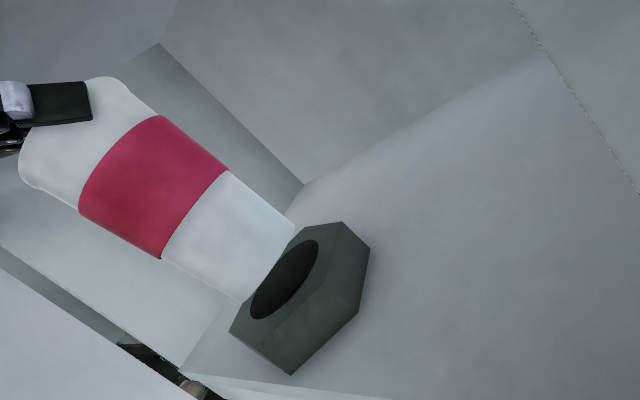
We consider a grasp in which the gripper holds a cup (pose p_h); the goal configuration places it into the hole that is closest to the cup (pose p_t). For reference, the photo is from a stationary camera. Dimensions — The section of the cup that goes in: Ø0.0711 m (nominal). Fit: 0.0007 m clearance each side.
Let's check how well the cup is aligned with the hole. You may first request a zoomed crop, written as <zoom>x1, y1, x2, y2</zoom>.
<zoom>40, 40, 380, 380</zoom>
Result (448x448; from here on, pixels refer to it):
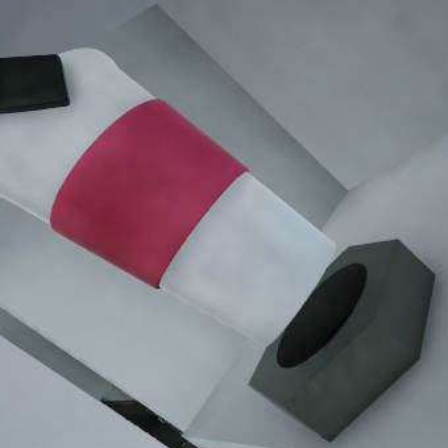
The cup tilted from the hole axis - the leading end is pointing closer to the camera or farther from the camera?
Closer
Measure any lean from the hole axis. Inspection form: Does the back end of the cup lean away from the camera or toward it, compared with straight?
The back end leans 10° away from the camera.
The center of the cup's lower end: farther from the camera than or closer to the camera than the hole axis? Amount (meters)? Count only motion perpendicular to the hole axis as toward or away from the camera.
Closer, 0.0003 m
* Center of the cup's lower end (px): (301, 293)
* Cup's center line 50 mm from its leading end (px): (226, 242)
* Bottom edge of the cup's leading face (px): (265, 346)
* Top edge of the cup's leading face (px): (335, 244)
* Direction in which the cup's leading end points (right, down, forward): [0.80, 0.58, 0.13]
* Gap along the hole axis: 0.0161 m
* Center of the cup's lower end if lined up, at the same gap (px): (300, 295)
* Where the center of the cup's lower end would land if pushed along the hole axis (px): (322, 311)
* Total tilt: 12°
